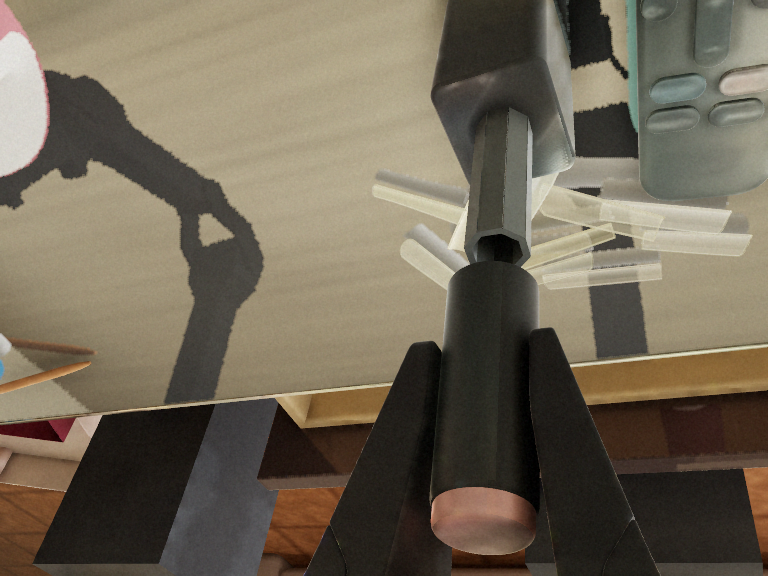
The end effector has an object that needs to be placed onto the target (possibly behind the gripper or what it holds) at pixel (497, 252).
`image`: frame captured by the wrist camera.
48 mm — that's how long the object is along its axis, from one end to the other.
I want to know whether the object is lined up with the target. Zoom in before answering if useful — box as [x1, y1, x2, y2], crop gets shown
[310, 150, 730, 570]
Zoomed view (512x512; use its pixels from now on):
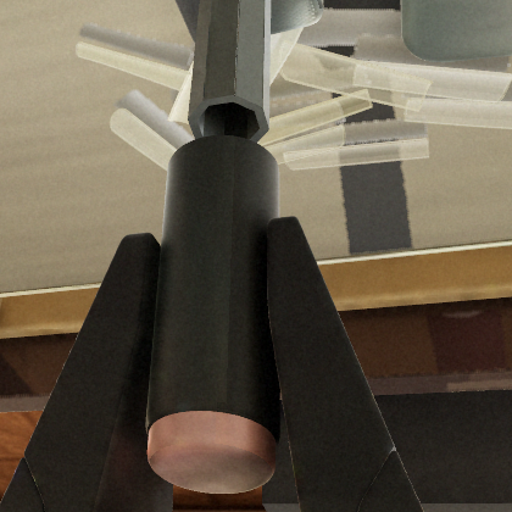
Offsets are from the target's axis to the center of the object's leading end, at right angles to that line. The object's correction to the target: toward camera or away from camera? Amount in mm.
Toward camera, 2.2 mm.
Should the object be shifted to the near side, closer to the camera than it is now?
Yes
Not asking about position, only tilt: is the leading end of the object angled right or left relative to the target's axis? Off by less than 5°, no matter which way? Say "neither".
neither
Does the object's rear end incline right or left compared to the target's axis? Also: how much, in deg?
1° right
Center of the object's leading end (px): (222, 173)
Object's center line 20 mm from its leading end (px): (218, 281)
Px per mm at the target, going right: 6.4
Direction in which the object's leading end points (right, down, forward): [0.13, -0.75, 0.65]
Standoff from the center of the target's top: 8.4 mm
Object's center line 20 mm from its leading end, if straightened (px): (216, 280)
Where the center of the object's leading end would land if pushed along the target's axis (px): (225, 134)
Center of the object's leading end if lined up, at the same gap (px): (225, 163)
